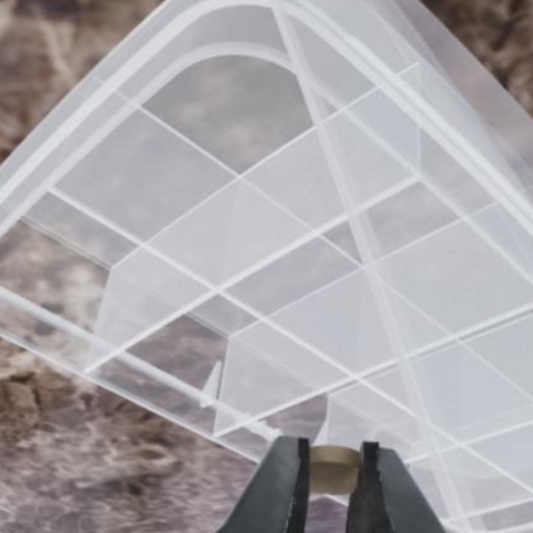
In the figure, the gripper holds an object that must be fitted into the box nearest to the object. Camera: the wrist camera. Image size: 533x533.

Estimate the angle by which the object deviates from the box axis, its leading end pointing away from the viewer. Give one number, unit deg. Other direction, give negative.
+1
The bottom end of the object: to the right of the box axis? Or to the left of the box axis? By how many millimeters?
0.3 mm left
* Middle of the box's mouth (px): x=335, y=440
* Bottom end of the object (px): x=332, y=454
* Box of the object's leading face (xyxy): [295, 436, 370, 470]
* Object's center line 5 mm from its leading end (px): x=330, y=483
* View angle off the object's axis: 63 deg
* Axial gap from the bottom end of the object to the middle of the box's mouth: 2.3 mm
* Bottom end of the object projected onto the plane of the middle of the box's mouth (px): x=333, y=441
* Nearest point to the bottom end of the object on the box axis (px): x=334, y=454
